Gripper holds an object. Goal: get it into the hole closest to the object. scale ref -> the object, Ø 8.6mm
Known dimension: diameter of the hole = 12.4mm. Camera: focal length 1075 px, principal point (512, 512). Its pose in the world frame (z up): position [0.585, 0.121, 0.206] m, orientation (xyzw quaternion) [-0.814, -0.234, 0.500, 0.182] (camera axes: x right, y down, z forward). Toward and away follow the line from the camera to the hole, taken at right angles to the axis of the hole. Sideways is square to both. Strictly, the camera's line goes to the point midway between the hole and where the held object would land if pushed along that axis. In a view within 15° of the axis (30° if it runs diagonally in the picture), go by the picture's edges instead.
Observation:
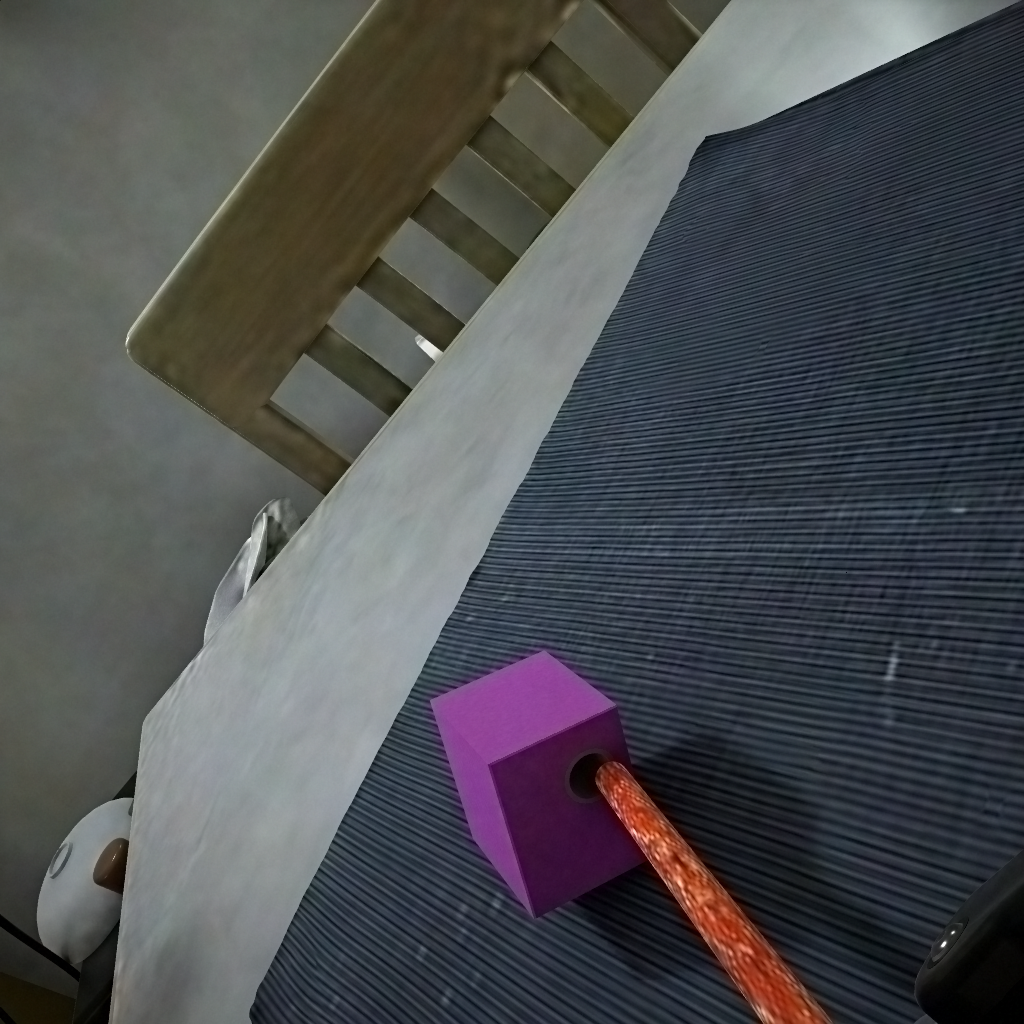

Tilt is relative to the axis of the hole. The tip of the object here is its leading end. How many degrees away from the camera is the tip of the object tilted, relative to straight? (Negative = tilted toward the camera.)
15°

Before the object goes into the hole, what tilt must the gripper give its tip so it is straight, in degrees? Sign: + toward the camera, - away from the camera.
+15°

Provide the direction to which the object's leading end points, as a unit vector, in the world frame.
[-0.96, 0.04, -0.27]

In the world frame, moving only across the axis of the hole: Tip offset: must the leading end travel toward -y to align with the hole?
yes

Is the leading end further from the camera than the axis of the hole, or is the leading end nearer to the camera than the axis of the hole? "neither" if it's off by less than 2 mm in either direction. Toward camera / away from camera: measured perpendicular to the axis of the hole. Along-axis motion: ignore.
further

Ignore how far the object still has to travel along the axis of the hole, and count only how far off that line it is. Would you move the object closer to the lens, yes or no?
Yes

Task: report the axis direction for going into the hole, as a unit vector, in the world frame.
[-1.00, 0.00, 0.00]

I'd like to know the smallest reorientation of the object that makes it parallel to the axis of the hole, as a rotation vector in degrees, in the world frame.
[0, 15, 2]
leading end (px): (611, 777)
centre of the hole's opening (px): (591, 776)
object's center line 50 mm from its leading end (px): (670, 854)
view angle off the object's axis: 24°
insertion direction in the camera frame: [-0.39, -0.20, 0.90]
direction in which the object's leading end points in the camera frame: [-0.16, -0.09, 0.98]
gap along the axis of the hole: 1.8 mm
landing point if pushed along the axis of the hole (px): (608, 774)
